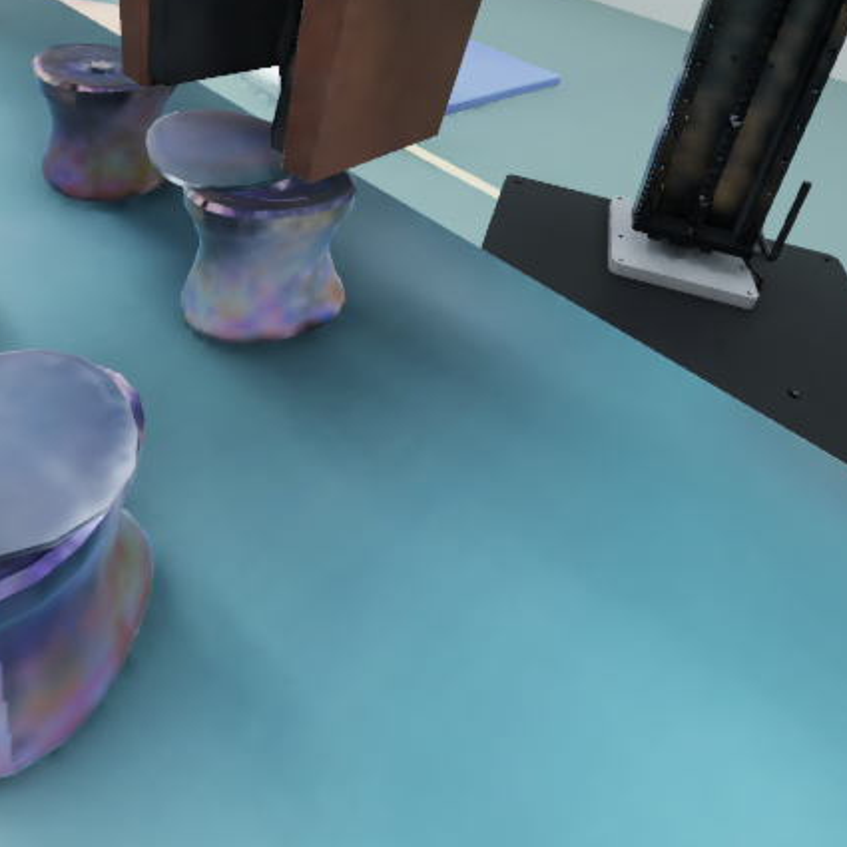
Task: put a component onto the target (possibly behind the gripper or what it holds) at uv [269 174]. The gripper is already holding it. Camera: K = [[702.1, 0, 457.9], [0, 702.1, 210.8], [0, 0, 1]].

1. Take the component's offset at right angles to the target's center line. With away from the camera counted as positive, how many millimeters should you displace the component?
5.6 mm
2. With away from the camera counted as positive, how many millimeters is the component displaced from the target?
-5.6 mm
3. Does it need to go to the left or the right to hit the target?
right
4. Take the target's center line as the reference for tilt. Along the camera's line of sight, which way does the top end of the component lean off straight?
Toward the camera
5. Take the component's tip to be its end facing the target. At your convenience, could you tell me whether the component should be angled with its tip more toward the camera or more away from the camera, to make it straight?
Toward
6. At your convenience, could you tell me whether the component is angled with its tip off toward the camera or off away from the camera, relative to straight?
Away
